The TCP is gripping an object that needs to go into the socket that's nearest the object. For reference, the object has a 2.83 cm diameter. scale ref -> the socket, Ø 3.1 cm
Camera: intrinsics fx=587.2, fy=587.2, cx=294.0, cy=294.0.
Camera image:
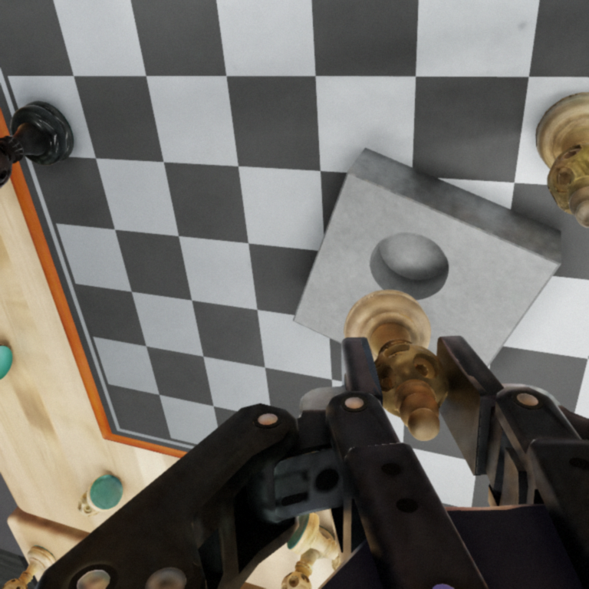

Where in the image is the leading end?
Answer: (384, 327)
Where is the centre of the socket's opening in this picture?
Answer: (408, 267)
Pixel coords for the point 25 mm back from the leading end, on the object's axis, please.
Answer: (395, 357)
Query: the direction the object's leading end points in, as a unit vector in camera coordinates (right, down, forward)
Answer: [0.02, -0.32, 0.95]
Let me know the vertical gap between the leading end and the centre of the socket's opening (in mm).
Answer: 41
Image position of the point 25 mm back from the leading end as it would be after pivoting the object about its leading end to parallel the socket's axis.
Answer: (366, 373)
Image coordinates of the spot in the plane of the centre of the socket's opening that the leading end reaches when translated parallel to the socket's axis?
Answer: (408, 268)
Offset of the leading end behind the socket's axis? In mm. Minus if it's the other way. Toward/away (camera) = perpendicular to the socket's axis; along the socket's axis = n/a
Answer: 0
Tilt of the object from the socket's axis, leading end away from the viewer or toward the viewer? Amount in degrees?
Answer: 20° away
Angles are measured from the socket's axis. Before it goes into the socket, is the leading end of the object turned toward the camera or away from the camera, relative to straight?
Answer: away
